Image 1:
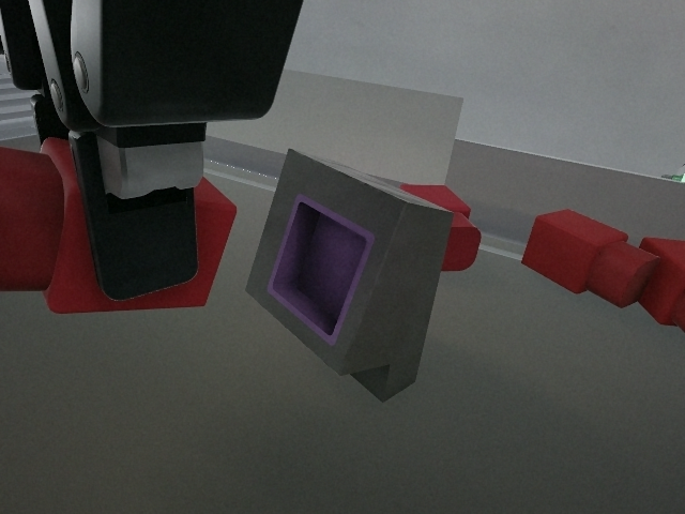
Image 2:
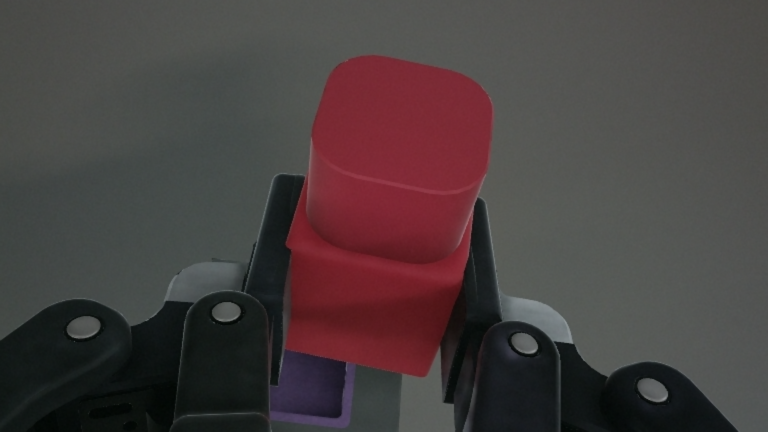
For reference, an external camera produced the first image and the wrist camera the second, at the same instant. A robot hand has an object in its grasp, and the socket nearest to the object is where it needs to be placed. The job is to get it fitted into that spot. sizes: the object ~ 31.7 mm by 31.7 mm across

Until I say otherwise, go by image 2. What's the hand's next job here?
Turn the object 5 degrees anticlockwise, as seen from its tail end. Shift the object 18.4 mm to the left and 1.8 mm away from the viewer. Then push it straight in.
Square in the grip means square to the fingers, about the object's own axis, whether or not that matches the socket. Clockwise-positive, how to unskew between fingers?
-6°
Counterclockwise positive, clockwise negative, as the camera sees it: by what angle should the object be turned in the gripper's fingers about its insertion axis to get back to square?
6°
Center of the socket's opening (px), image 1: [314, 266]
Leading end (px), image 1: [196, 233]
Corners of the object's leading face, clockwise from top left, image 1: [189, 163], [239, 207], [204, 308], [163, 253]
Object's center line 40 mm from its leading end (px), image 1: [34, 220]
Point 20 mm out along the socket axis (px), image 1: [264, 264]
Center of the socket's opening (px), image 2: [284, 349]
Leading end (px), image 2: [366, 300]
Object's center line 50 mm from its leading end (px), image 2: [399, 150]
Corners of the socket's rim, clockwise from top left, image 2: [233, 287], [354, 302], [340, 419], [206, 403]
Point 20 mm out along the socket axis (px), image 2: [285, 312]
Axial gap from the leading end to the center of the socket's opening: 32.7 mm
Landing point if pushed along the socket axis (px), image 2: [354, 362]
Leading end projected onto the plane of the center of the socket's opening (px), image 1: [283, 240]
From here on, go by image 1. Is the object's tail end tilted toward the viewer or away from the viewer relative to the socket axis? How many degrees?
Away, 1 degree
